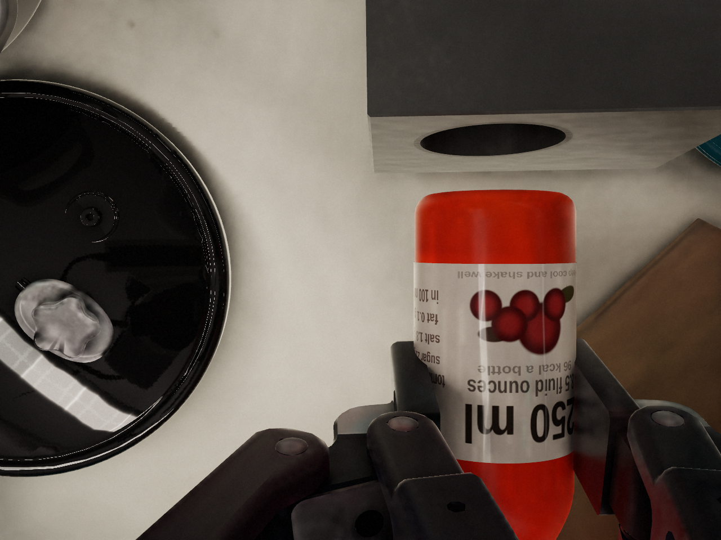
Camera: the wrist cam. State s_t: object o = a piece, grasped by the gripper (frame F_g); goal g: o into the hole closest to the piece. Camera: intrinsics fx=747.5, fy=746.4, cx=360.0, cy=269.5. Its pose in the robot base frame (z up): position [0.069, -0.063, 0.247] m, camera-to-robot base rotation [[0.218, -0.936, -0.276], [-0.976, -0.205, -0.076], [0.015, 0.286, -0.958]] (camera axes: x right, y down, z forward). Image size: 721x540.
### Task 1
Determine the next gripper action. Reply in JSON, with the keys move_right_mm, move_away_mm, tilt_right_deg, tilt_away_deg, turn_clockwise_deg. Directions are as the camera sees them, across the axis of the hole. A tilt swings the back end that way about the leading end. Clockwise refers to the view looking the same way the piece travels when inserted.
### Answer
{"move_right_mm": -0.2, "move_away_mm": 22.3, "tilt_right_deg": 2, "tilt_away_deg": -5, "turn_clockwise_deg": 0}

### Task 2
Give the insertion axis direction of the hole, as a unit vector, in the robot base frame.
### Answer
[0.92, 0.21, -0.34]

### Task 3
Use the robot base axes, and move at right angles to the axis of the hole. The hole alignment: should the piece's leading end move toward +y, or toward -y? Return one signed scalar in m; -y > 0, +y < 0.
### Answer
0.0055

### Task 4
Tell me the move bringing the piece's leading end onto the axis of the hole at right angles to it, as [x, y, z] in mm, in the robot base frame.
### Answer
[-6.3, -5.5, -20.6]
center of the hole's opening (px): (491, 141)
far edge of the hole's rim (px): (492, 155)
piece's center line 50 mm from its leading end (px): (493, 426)
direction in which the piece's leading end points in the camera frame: [0.00, -1.00, -0.03]
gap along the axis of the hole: 0.0163 m
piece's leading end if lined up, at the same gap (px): (493, 207)
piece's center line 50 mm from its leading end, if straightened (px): (499, 430)
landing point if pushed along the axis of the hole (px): (492, 118)
